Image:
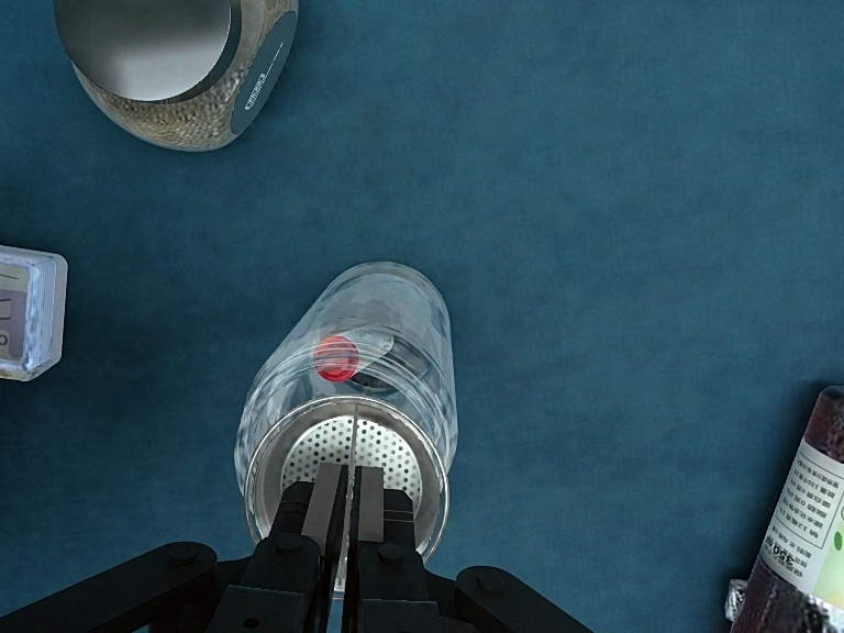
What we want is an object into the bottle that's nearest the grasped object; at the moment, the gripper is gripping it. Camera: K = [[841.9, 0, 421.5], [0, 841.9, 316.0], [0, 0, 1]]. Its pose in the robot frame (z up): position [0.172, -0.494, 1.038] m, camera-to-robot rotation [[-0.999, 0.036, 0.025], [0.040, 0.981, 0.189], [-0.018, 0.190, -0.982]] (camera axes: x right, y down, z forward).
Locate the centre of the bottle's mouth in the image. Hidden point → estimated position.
(339, 462)

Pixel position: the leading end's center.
(351, 487)

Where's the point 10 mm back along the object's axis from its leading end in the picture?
(347, 494)

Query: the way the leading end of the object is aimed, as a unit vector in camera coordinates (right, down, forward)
[0.01, 0.03, 1.00]

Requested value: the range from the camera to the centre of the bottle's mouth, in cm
23.9 cm

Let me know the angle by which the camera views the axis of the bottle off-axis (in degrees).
22°

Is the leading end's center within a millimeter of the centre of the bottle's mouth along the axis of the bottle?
no

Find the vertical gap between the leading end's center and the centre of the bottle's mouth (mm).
13.7 mm

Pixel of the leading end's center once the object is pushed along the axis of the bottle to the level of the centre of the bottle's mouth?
(356, 468)

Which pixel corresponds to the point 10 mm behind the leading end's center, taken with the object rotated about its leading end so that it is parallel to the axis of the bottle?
(347, 503)

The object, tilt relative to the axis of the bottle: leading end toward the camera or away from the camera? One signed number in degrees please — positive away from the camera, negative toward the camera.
12

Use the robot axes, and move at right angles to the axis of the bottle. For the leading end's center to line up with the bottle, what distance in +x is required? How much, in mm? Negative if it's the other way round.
4.5

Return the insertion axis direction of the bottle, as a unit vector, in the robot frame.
[0.00, 0.00, -1.00]

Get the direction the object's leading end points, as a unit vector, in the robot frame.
[0.02, 0.22, -0.98]

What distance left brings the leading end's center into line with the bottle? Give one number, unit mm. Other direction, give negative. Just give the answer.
4.9
